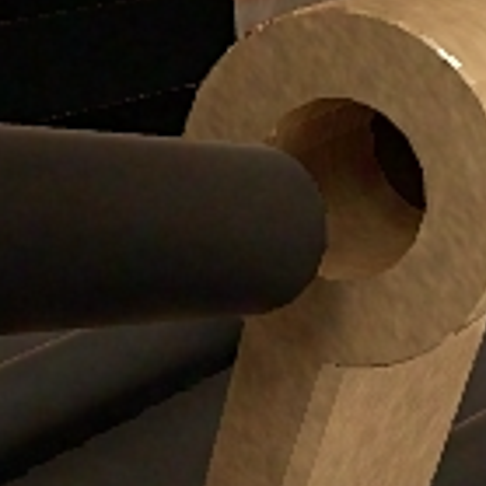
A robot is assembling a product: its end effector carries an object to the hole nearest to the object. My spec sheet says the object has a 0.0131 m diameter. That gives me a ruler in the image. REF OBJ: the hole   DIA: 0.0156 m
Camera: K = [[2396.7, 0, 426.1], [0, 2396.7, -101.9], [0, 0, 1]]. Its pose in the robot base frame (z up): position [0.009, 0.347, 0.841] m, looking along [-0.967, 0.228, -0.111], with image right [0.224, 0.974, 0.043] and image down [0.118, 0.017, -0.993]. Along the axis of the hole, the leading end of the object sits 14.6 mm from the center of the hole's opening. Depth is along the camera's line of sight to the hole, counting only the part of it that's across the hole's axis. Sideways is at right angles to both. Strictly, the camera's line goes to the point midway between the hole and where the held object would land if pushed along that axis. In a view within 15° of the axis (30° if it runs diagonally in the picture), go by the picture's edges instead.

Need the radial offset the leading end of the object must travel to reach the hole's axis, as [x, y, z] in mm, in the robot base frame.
[0.1, 0.2, 0.3]
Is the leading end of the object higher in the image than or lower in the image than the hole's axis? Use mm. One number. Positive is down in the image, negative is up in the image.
0.1
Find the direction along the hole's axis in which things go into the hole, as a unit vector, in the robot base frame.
[-0.82, 0.57, 0.00]
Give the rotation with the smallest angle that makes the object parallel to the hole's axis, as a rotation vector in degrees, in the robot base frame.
[7, 10, 0]
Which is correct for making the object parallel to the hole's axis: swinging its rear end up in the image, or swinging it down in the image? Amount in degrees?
down, 10.6°
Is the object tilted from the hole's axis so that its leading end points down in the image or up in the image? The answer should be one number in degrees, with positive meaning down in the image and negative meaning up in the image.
10.6
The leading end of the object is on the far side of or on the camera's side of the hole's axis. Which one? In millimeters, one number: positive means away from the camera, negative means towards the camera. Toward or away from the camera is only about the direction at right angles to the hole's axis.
0.3
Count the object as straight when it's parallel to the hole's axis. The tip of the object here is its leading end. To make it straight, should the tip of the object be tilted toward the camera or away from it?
The tip should be tilted 6.4° toward the camera.
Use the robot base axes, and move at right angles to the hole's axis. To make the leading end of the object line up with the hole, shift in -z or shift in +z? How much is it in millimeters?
+z, 0.3 mm
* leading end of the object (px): (260, 229)
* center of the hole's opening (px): (339, 189)
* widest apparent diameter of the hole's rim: 189 px
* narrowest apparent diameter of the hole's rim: 166 px
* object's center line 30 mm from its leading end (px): (73, 229)
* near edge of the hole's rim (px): (416, 151)
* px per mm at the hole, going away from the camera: 10.6
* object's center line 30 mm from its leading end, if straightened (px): (65, 324)
